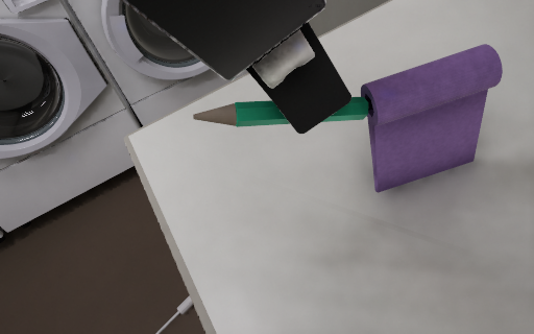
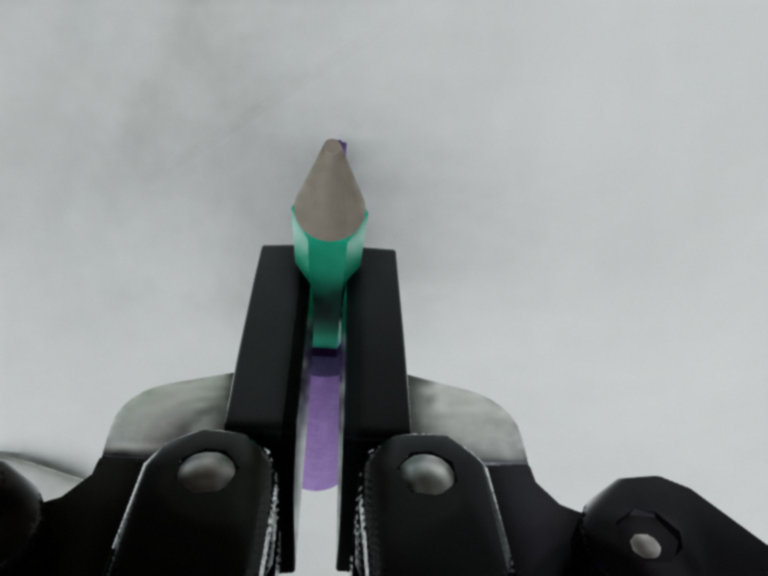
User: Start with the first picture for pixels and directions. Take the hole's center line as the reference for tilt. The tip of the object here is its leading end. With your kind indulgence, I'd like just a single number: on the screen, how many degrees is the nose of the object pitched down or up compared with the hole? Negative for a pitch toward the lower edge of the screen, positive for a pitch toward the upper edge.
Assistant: -14°
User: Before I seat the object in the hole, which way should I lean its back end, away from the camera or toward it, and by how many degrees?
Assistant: Away from the camera, by 12 degrees.
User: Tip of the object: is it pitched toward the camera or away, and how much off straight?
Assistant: Away, 12°
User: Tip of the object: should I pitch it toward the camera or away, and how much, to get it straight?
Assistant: Toward, 12°
